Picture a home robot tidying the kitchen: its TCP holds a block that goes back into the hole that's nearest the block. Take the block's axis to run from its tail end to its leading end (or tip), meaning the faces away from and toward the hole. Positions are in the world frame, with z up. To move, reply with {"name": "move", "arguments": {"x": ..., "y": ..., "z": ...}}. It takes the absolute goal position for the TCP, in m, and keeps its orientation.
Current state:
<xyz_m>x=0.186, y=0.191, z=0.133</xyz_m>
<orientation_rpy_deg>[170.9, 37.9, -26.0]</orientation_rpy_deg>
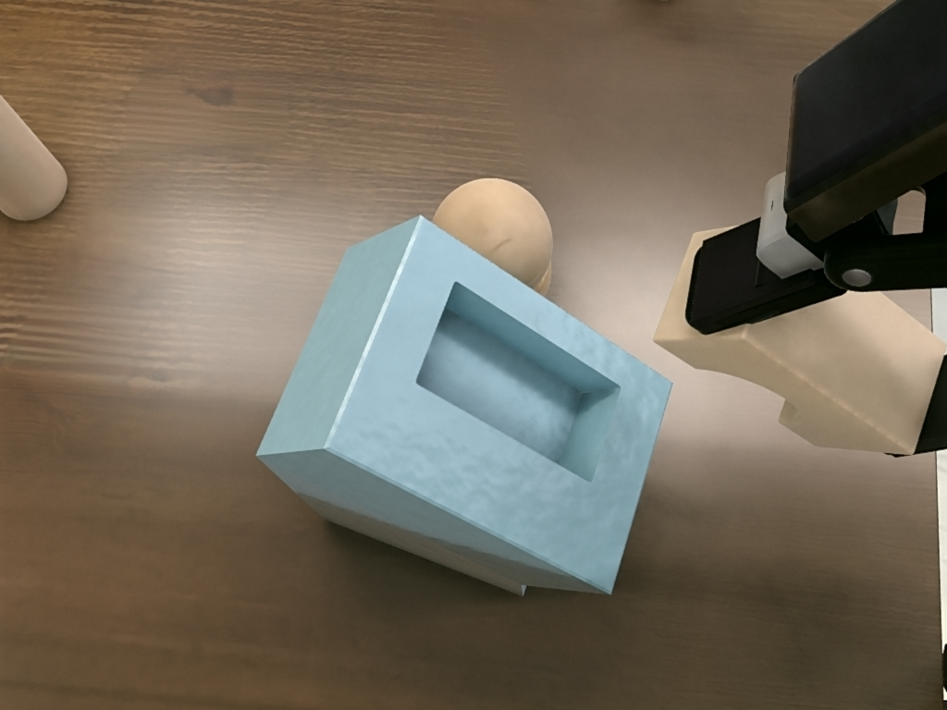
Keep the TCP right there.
{"name": "move", "arguments": {"x": 0.186, "y": 0.191, "z": 0.133}}
